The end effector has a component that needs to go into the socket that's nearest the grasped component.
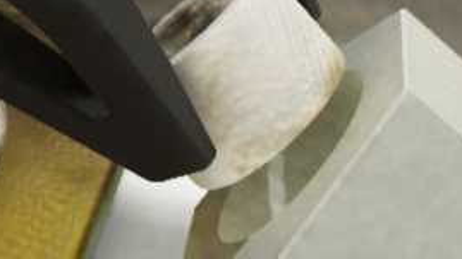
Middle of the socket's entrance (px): [290, 153]

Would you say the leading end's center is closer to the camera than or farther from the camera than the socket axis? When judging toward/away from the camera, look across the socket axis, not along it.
Farther

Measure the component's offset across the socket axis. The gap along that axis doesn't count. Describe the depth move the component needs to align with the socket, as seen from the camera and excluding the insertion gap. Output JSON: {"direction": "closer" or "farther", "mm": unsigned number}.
{"direction": "closer", "mm": 1.8}
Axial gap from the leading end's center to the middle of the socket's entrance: 5.0 mm
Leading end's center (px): [271, 120]

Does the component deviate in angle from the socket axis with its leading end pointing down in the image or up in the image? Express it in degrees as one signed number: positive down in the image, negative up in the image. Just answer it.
8

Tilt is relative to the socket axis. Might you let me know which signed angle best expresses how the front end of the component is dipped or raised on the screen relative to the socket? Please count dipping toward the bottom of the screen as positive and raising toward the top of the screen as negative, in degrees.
+8°
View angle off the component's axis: 73°
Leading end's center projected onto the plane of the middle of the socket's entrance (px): [296, 140]
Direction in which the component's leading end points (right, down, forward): [0.62, 0.75, 0.22]
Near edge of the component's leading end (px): [295, 140]
